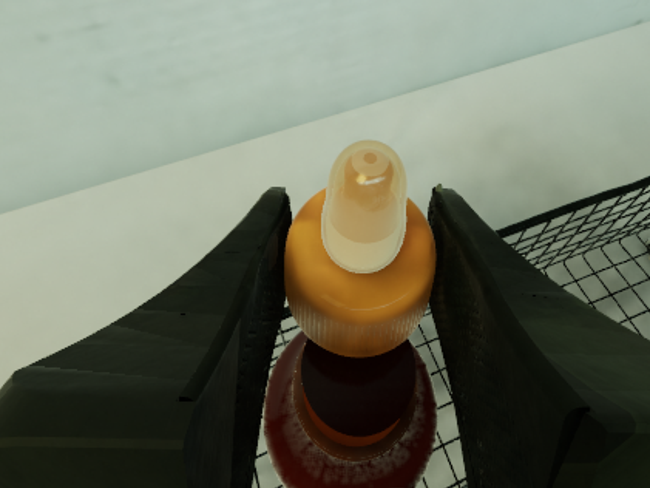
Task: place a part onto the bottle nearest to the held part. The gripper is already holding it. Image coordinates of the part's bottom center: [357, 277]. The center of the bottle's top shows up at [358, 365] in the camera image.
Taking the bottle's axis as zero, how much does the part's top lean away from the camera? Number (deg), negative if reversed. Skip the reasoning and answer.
1.1
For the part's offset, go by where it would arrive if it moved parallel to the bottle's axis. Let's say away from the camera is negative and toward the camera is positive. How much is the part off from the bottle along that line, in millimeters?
-15.8 mm
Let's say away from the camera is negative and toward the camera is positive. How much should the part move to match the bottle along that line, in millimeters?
+15.8 mm
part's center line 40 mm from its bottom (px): [364, 179]
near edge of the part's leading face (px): [348, 357]
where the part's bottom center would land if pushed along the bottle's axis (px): [356, 288]
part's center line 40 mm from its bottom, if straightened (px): [365, 183]
